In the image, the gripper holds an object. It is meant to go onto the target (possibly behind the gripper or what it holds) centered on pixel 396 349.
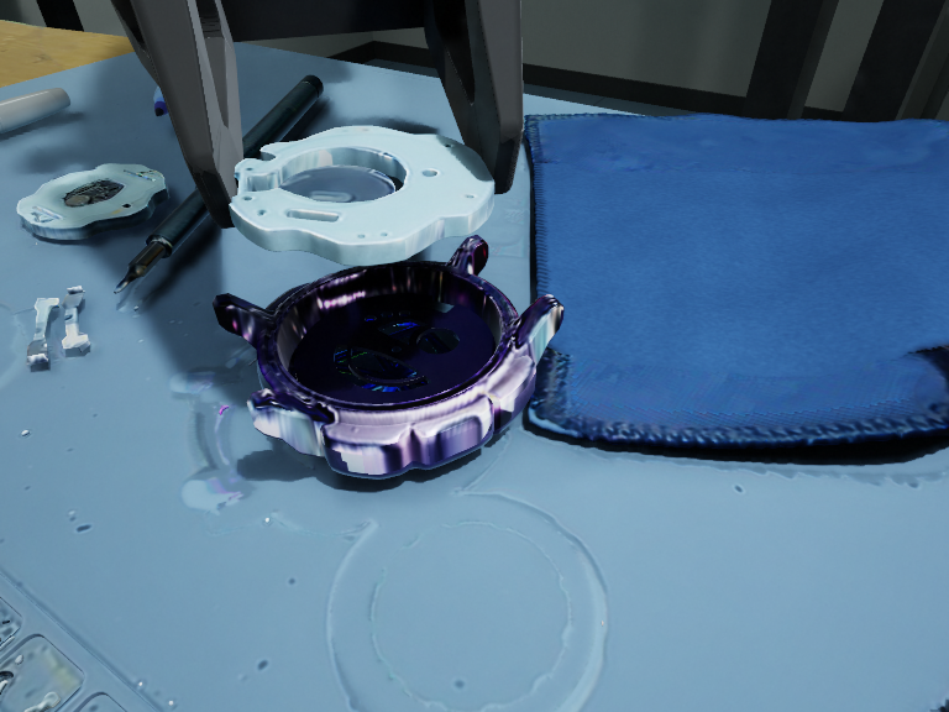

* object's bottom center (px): [365, 195]
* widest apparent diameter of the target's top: 203 px
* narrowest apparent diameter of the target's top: 126 px
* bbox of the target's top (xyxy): [293, 293, 496, 419]
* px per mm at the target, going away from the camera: 3.3
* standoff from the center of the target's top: 33 mm
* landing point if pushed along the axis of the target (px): [385, 358]
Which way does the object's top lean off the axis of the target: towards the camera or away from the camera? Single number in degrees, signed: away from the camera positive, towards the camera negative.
-1.9
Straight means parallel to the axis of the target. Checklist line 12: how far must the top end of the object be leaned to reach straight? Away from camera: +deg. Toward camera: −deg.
1.9°
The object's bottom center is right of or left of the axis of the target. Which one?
left
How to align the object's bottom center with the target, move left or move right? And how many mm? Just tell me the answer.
2 mm right
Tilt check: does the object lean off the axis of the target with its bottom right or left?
left
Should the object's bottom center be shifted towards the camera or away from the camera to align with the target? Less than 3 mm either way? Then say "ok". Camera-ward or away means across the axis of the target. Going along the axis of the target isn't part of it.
ok
